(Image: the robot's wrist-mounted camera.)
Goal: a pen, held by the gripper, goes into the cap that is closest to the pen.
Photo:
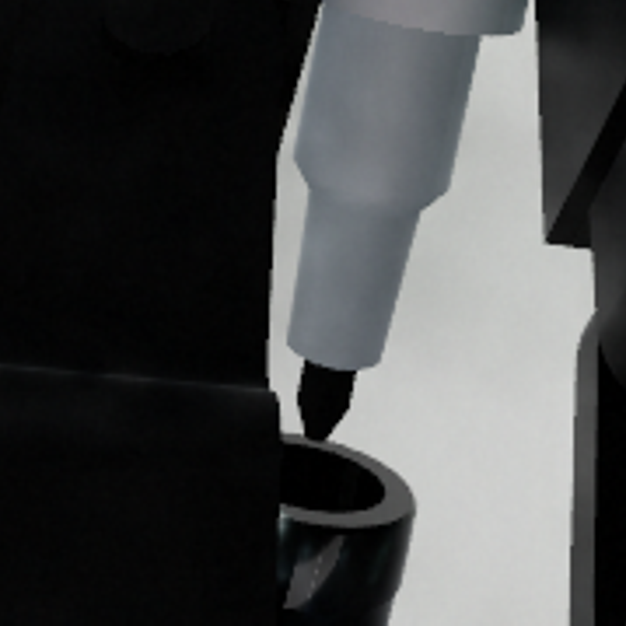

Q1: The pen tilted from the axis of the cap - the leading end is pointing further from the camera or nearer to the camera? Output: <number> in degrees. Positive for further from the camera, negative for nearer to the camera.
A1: 6
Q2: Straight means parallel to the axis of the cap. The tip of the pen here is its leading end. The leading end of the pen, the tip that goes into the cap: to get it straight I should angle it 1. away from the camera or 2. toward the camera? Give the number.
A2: 2
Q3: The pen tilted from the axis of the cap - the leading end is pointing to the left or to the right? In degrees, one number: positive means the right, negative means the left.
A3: 0
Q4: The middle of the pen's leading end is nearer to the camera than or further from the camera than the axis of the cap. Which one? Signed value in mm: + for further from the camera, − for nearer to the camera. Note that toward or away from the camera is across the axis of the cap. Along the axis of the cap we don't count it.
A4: -1.6
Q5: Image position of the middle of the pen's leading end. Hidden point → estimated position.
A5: (315, 438)
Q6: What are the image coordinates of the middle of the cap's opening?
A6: (305, 476)
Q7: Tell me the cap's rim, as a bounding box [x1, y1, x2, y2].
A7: [226, 441, 384, 513]
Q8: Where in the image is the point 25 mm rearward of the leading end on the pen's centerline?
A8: (386, 94)
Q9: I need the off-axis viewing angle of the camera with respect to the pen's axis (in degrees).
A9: 65°
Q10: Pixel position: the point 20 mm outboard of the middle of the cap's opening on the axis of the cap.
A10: (364, 198)
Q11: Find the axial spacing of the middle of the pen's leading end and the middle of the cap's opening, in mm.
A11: 3.3 mm
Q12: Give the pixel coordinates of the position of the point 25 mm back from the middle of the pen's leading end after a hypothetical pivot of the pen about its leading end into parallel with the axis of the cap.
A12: (389, 87)
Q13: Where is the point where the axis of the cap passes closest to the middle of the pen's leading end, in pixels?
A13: (315, 429)
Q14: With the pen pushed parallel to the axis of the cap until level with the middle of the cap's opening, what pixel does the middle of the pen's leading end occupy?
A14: (305, 485)
